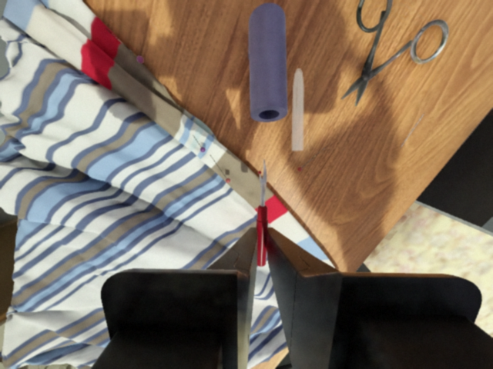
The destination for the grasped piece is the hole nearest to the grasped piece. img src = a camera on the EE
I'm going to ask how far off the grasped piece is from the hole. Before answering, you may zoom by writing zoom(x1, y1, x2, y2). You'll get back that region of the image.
zoom(190, 80, 330, 220)
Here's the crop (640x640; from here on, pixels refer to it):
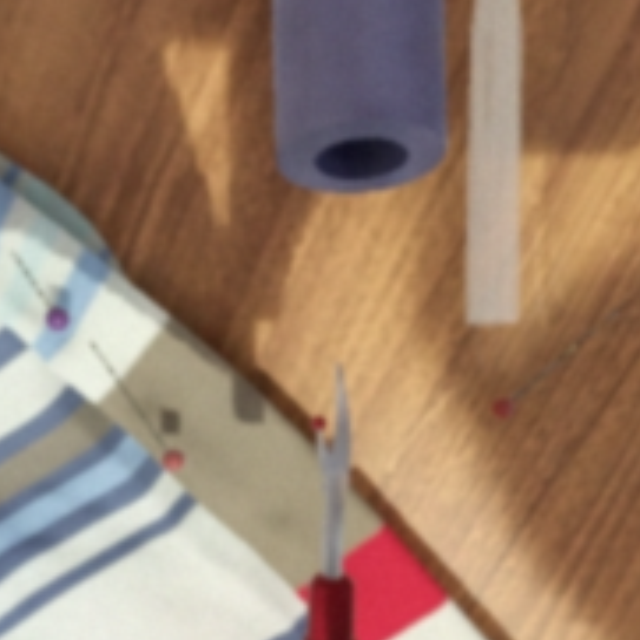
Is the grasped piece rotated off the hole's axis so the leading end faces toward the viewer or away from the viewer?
toward
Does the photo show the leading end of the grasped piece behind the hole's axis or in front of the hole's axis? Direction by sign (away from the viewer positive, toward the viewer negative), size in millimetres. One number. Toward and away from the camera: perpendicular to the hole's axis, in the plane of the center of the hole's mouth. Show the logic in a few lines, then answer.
Leading end at (340, 362), hole at (360, 160)
Gap along the axis ≈ 25.5 mm
Pushed straight in, it lands at (335, 155)
Its miss has a component of 6.3 px toward the viewer
Scale that way ≈ 3.57 px/mm
Offset = 6.3 / 3.57 = 1.8 mm
Answer: -1.8
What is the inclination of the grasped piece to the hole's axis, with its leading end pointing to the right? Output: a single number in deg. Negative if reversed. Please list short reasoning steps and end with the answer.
Leading end at (340, 362)
30 mm back along its center line: (332, 592)
If it were straight, that would be at (345, 608)
The difference has a component of 13.5 px to the left
At about 7.99 px/mm, that's 13.5 / 7.99 = 1.7 mm
Its tail end leans asin(1.7 / 30) = 3° that way, so its leading end points to the right
Answer: +3
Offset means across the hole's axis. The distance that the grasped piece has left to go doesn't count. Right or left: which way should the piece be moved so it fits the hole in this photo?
right
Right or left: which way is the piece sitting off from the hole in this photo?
left
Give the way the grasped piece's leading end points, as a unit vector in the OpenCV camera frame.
[0.01, -0.97, -0.23]
